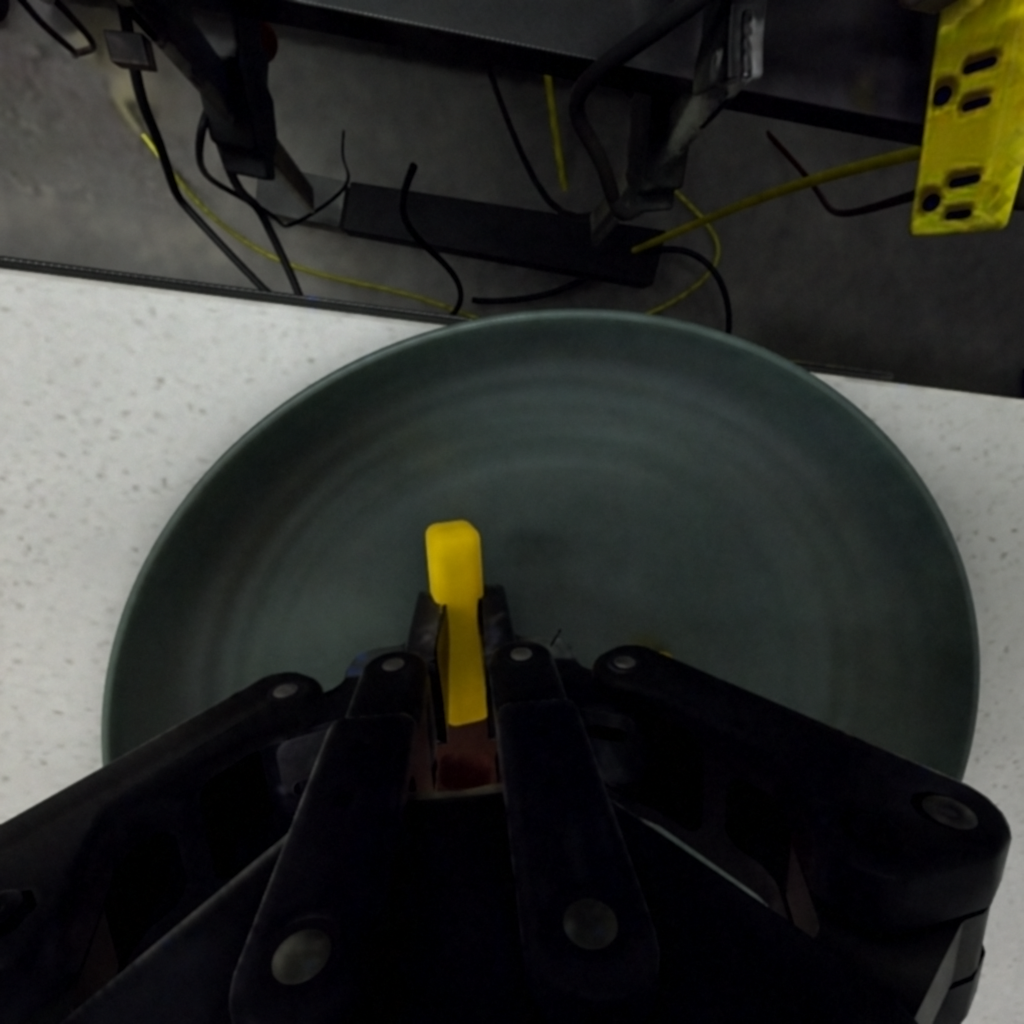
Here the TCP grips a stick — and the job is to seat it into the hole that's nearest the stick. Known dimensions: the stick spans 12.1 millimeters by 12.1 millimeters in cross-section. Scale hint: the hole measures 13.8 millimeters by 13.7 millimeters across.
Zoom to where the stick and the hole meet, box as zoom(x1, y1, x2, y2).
zoom(350, 600, 630, 880)
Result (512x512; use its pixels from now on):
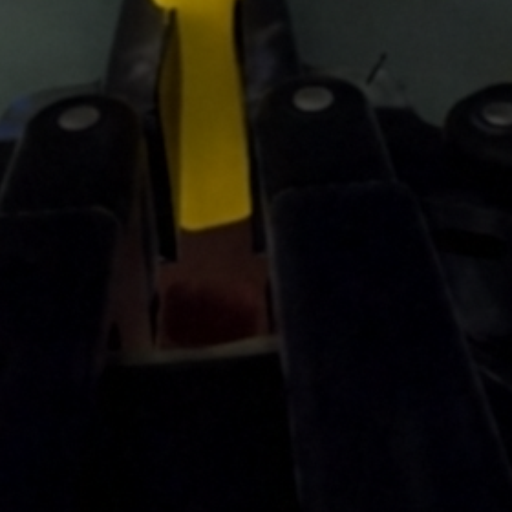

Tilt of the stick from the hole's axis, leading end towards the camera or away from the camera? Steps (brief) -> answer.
If it were straight, the stick would be seen about 57° from end-on
It's seen about 56° from end-on
Its back end leans 57 - 56 = 1° towards the camera, so its leading end points away from the camera
So: away

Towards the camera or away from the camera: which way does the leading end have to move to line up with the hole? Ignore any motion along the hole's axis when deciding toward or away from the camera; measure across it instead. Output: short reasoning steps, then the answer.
Leading end at (211, 208), hole at (212, 310)
Gap along the axis ≈ 13.1 mm
Pushed straight in, it lands at (207, 287)
Its miss has a component of 23.8 px away from the camera
Scale that way ≈ 4.48 px/mm
Offset = 23.8 / 4.48 = 5.3 mm
So: towards

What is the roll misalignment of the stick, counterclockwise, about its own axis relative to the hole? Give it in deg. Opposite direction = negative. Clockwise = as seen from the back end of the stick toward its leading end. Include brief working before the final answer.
Across its leading end, its midline runs from (173, 217) to (248, 200)
Matched to the hole, that would run from (172, 212) to (249, 205)
So it's rolled about 13° counterclockwise
So: 13

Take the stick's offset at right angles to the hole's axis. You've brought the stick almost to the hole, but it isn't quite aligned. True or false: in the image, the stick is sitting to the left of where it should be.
True

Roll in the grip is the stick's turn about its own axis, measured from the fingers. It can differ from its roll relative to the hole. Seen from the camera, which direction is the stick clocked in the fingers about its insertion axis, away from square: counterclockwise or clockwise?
counterclockwise

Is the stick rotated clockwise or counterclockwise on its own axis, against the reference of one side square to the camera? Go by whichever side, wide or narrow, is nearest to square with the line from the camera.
counterclockwise

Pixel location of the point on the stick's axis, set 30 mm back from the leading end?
(197, 20)

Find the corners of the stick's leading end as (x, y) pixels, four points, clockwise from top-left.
(165, 195), (238, 179), (258, 222), (181, 240)

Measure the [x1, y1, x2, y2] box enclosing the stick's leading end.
[165, 179, 258, 240]

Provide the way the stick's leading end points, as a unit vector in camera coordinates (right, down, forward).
[0.04, 0.96, 0.26]

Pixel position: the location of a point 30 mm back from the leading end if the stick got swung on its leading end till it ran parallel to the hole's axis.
(219, 17)
